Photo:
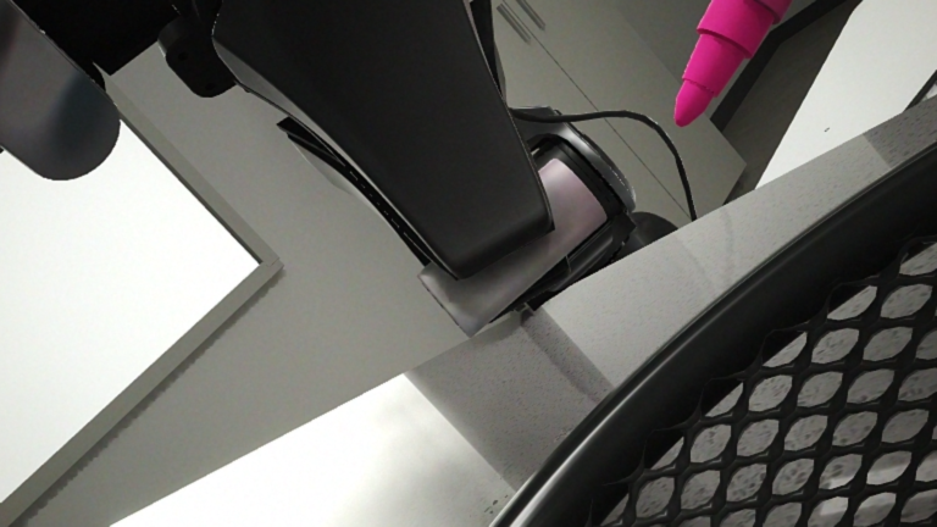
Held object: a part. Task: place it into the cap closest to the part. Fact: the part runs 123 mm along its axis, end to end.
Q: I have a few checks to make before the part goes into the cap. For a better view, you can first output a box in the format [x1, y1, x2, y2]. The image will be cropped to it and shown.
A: [530, 0, 840, 310]
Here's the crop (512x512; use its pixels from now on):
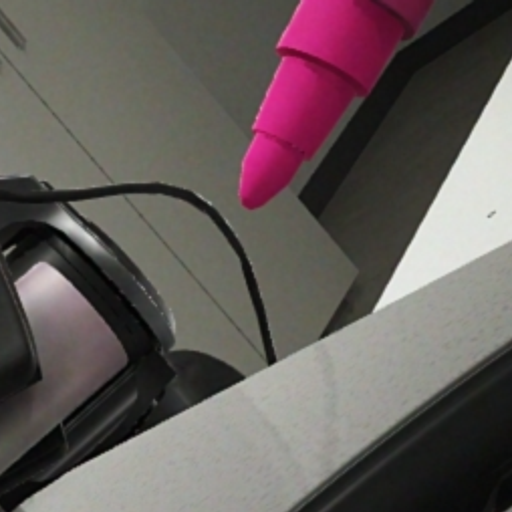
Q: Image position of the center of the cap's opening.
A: (82, 314)
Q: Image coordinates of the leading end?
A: (246, 207)
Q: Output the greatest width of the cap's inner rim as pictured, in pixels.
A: 111 px
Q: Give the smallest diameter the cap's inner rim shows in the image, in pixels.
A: 21 px
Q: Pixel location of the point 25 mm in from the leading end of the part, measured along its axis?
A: (356, 10)
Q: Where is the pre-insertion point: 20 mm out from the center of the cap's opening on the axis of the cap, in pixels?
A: (214, 201)
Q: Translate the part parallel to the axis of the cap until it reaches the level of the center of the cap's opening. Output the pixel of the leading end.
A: (98, 334)
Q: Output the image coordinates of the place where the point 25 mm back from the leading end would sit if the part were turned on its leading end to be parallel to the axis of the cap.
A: (409, 68)
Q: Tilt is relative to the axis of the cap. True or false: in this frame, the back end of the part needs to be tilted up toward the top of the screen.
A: False
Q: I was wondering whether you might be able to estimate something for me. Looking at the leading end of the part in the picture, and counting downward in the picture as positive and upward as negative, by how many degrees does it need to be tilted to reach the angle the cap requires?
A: -21°
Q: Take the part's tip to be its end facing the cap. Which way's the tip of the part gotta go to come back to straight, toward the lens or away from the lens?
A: Toward
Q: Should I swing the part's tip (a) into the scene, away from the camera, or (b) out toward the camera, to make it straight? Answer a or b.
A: b
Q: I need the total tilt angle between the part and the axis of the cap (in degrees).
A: 23°
